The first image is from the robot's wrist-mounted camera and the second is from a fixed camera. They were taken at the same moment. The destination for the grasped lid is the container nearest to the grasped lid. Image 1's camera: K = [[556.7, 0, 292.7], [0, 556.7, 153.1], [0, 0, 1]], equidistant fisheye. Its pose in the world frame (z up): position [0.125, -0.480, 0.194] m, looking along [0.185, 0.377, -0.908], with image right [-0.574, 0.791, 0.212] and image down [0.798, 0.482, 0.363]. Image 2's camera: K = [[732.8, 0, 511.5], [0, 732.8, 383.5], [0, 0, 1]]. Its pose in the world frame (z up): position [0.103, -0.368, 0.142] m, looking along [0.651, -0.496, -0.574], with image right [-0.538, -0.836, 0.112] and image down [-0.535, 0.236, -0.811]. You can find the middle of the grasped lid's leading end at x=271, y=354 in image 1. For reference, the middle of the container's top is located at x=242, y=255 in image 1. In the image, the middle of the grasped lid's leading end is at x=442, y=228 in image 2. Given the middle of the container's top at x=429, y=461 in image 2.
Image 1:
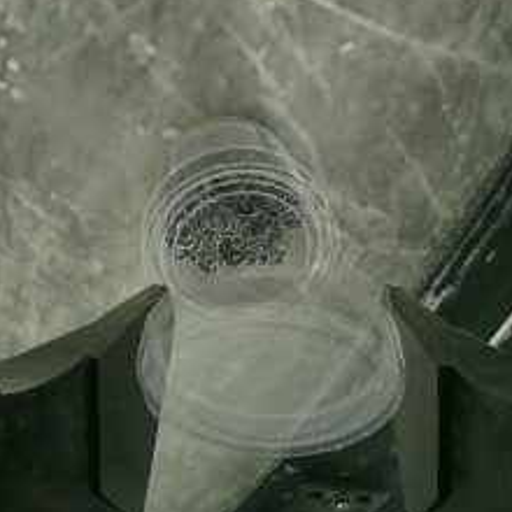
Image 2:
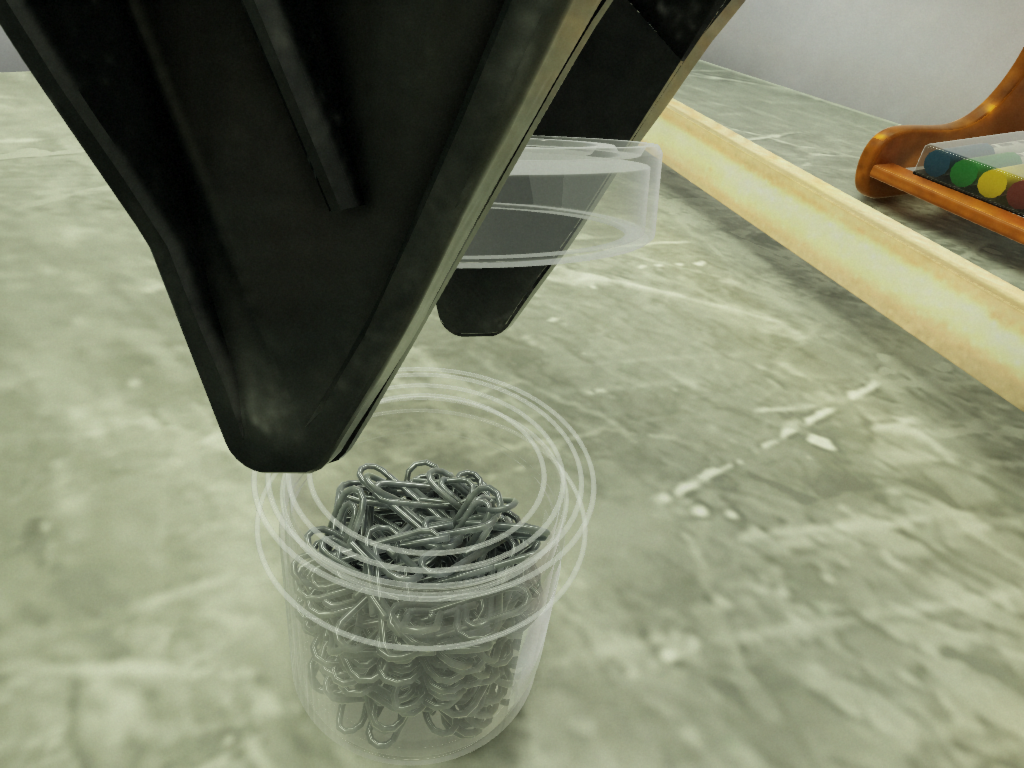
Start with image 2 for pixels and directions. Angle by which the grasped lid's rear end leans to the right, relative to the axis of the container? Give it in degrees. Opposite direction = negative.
-4

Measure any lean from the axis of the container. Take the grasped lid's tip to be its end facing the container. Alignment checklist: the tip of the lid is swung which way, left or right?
right

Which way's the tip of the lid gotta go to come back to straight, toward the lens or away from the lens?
Away

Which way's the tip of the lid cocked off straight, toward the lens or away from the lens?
Toward

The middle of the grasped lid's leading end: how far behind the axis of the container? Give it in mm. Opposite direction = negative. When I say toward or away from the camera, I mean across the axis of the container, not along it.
-0.5

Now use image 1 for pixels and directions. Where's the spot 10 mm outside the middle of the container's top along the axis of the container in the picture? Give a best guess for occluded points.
x=247, y=274

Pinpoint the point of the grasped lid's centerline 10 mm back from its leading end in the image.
x=269, y=389

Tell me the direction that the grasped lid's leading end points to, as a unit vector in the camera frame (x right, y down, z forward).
[0.01, -0.52, 0.85]

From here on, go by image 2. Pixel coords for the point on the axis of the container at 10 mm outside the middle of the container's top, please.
x=432, y=416

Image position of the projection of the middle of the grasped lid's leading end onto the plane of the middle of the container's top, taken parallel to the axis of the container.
x=428, y=462

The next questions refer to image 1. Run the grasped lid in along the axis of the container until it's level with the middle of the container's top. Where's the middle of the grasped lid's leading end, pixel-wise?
x=244, y=255
